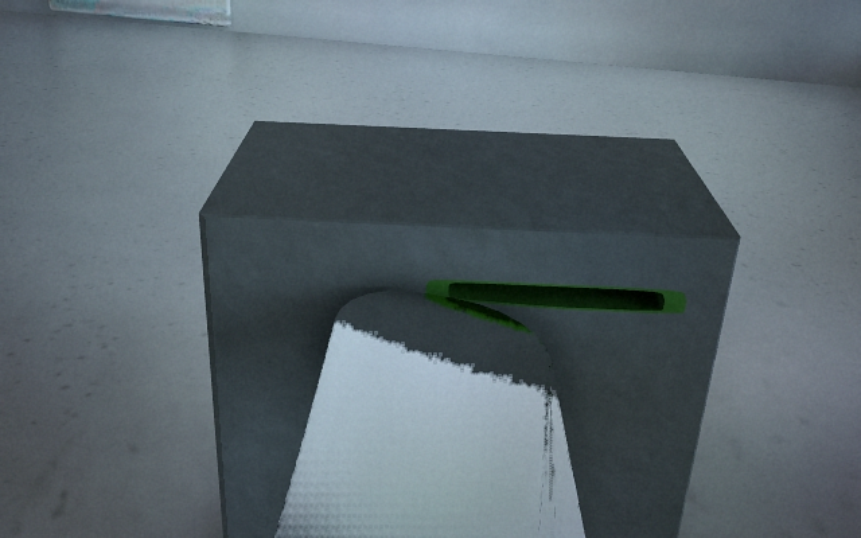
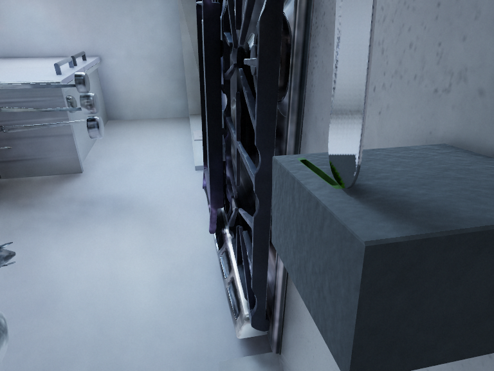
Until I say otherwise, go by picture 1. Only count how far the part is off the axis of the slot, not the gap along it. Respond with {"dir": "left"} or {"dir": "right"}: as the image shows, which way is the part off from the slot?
{"dir": "left"}
